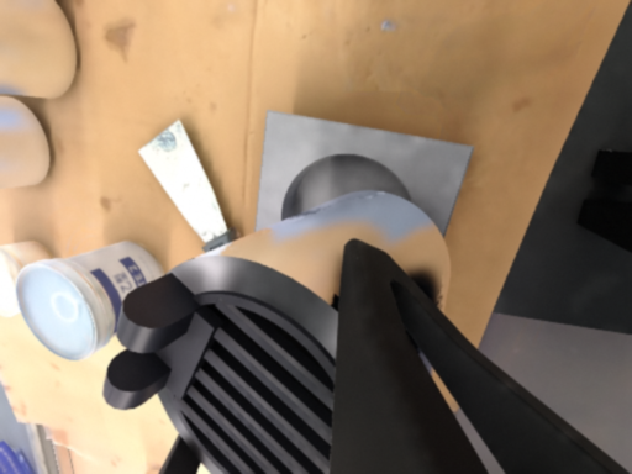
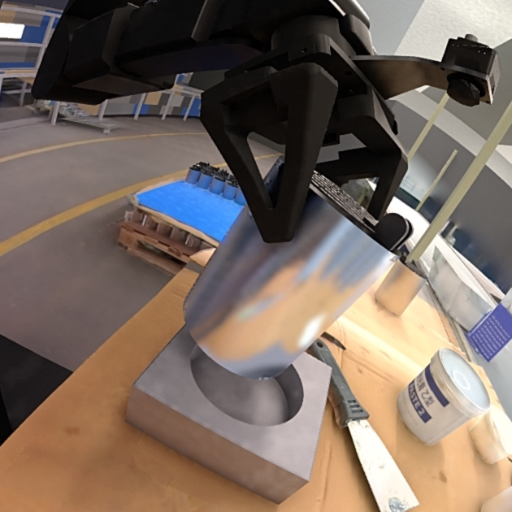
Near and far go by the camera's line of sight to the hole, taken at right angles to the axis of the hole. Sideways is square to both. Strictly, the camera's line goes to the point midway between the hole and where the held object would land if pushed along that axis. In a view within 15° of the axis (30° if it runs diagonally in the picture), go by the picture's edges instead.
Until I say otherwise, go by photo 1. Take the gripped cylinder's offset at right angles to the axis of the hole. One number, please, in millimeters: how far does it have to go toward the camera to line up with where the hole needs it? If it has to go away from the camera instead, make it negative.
+7.7 mm

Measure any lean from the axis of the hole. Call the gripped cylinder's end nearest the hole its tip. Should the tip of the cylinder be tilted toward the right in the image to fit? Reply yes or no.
no

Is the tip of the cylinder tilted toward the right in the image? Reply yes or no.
yes

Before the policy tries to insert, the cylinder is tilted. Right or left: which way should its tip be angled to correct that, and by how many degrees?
Left, 9 degrees

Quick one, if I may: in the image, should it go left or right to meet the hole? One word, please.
left

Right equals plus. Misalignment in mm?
24.3 mm
